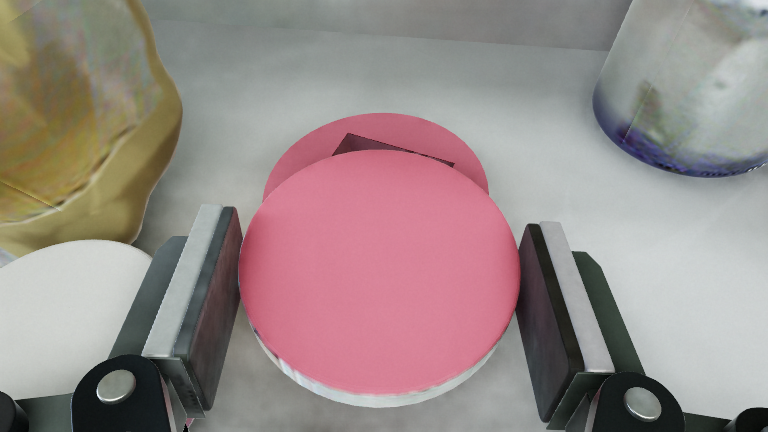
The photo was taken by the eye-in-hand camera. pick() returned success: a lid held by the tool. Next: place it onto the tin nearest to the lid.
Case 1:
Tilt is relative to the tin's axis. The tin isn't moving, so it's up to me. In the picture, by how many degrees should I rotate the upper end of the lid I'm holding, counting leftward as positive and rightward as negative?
5°
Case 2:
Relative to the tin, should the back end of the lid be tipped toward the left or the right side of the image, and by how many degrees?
Toward the left side, 5 degrees
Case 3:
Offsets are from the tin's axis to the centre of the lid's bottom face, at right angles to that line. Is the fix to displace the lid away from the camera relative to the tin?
Yes
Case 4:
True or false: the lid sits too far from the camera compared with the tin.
False
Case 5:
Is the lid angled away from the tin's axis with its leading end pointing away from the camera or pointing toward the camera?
away
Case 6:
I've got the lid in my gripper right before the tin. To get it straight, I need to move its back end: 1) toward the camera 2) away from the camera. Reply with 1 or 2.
2
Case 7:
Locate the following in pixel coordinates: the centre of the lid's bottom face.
(379, 268)
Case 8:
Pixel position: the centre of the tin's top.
(374, 189)
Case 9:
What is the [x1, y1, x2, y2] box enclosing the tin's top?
[262, 112, 489, 290]
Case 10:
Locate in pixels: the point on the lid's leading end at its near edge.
(397, 406)
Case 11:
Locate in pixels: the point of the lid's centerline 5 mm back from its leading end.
(380, 257)
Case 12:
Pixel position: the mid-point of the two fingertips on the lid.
(380, 230)
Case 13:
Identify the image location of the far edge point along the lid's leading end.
(366, 167)
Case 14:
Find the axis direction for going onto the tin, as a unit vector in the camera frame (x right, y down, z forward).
[0.07, 0.60, 0.80]
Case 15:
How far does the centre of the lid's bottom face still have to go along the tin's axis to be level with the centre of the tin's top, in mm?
5.5 mm
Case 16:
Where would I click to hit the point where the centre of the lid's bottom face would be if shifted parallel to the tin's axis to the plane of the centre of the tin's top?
(381, 279)
